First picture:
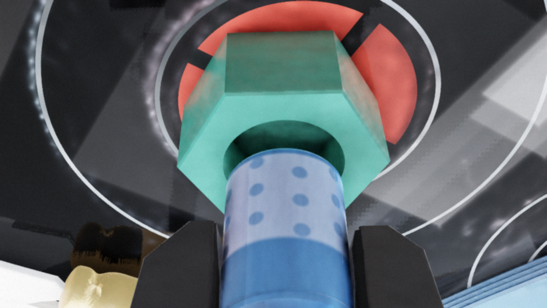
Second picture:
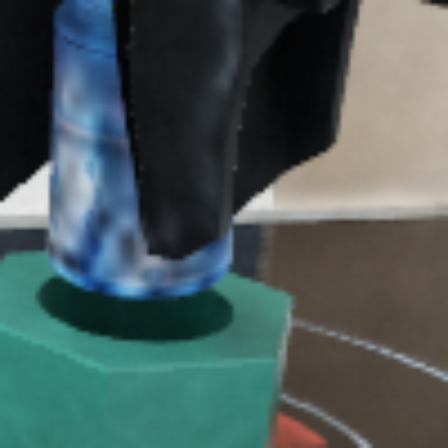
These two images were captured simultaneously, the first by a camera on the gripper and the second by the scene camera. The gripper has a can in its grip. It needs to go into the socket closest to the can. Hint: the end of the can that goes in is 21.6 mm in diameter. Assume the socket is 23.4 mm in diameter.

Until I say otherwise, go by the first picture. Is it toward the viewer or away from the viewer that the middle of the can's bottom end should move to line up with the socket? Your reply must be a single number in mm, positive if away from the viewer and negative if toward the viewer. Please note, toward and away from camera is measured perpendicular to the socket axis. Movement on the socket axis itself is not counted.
-0.1
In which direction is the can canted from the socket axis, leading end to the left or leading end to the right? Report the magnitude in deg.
1 degree right
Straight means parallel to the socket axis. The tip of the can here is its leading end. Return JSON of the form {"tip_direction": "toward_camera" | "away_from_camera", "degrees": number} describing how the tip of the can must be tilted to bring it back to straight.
{"tip_direction": "away_from_camera", "degrees": 3}
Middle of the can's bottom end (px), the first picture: (284, 185)
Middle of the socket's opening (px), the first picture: (283, 166)
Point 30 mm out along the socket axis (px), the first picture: (290, 299)
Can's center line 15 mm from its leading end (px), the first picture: (285, 252)
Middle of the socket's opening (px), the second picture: (135, 303)
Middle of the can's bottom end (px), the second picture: (138, 264)
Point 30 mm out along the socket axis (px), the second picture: (161, 61)
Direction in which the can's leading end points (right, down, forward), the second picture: [-0.04, 0.92, 0.39]
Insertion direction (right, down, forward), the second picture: [-0.09, 0.93, 0.36]
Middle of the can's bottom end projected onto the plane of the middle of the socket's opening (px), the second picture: (134, 303)
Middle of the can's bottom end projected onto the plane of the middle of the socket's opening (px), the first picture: (283, 166)
